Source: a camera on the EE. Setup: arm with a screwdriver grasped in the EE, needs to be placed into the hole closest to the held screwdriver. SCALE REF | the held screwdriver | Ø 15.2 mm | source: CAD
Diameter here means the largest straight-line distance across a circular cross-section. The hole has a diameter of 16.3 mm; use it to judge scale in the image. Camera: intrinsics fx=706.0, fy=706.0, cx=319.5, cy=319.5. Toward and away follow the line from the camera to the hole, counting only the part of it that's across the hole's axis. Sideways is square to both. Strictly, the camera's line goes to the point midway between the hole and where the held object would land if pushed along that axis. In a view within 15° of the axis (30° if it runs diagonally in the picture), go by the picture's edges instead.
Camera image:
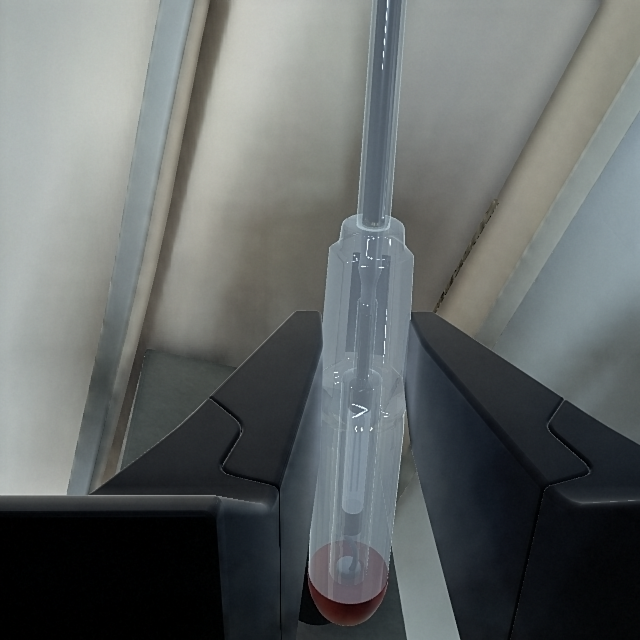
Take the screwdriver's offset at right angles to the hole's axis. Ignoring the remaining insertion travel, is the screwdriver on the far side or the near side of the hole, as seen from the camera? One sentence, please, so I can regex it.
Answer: It is on the near side.
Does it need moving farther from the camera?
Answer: Yes.
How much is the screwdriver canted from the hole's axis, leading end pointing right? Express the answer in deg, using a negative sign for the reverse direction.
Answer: 18
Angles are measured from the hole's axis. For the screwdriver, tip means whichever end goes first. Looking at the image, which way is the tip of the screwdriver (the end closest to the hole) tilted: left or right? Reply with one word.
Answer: right
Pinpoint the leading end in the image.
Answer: (345, 601)
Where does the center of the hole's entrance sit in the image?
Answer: (311, 589)
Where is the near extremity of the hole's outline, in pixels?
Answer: (294, 617)
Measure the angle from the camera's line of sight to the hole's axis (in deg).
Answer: 37°
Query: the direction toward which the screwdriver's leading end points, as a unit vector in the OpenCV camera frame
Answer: [-0.03, 0.87, 0.49]
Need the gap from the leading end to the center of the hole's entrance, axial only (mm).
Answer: 15.2 mm
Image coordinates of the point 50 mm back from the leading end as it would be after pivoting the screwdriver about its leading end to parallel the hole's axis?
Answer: (456, 425)
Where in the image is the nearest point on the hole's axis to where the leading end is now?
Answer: (334, 549)
